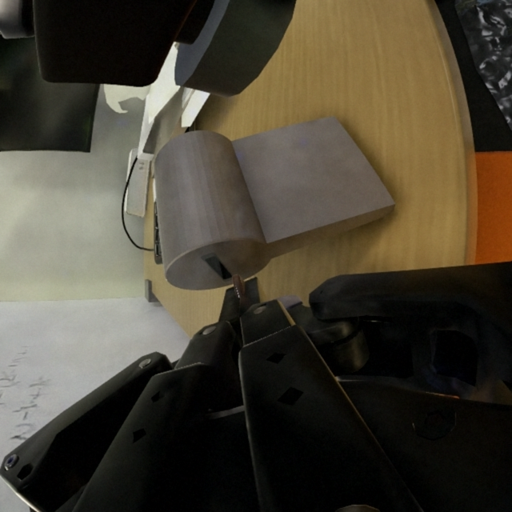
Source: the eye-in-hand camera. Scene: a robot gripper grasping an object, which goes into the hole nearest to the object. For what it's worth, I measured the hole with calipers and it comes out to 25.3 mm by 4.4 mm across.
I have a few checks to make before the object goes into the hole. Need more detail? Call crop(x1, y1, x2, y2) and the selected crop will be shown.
crop(200, 230, 300, 330)
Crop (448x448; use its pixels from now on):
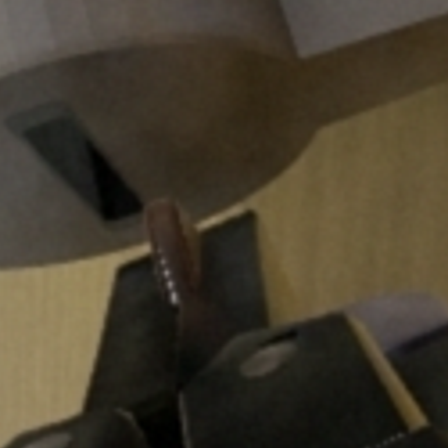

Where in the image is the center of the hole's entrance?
(89, 174)

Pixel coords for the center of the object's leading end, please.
(182, 230)

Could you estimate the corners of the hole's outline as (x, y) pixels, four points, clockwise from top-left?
(18, 131), (68, 114), (147, 209), (106, 223)

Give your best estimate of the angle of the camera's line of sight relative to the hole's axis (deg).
67 deg

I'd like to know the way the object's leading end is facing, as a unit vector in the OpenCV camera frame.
[-0.28, -0.87, 0.42]

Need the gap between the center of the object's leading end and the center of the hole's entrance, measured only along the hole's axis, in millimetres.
6.4 mm

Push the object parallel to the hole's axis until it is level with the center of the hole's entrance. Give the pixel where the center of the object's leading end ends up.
(165, 167)

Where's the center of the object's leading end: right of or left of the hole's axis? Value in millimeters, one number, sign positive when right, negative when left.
6.9

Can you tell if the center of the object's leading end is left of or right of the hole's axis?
right

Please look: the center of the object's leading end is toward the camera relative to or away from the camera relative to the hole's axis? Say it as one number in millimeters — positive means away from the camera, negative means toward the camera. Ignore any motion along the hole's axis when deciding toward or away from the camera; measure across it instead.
2.9

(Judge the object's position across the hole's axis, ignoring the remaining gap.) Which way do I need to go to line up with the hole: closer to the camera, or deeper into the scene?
Closer to the camera.
